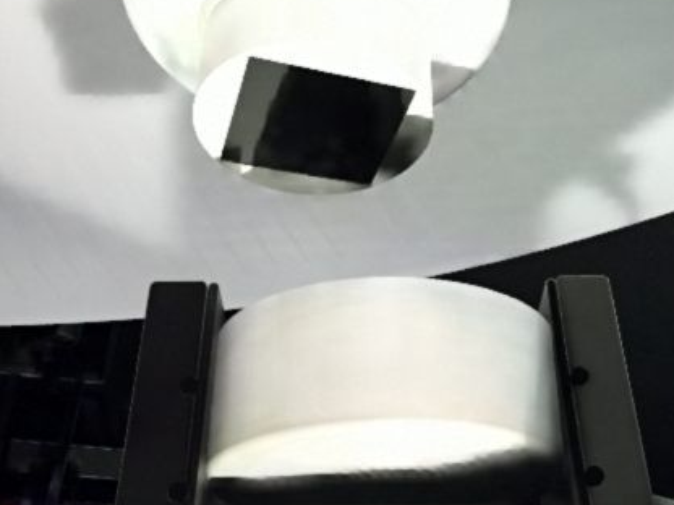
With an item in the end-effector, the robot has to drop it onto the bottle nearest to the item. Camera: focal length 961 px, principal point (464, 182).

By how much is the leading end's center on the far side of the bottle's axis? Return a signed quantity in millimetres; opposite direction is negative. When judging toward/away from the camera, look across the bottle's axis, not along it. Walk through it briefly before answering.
Leading end at (387, 352), bottle at (315, 125)
Gap along the axis ≈ 29.7 mm
Pushed straight on, it lands at (384, 154)
Its miss has a component of 27.7 px to the far side
Scale that way ≈ 4.77 px/mm
Offset = 27.7 / 4.77 = 5.8 mm
=> +5.8
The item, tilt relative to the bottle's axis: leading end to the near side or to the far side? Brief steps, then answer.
Leading end at (387, 352)
10 mm back along its center line: (387, 436)
If it were straight, that would be at (389, 434)
The difference has a component of 2.6 px to the far side
At about 3.5 px/mm, that's 2.6 / 3.5 = 0.7 mm
Its tail end leans asin(0.7 / 10) = 4° that way, so its leading end points to the near side
=> near side
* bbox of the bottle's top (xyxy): [192, 40, 433, 194]
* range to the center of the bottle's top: 12.6 cm
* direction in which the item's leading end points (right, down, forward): [-0.04, -0.84, 0.53]
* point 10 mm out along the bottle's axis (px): (312, 187)
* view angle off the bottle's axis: 50°
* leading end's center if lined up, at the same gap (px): (307, 329)
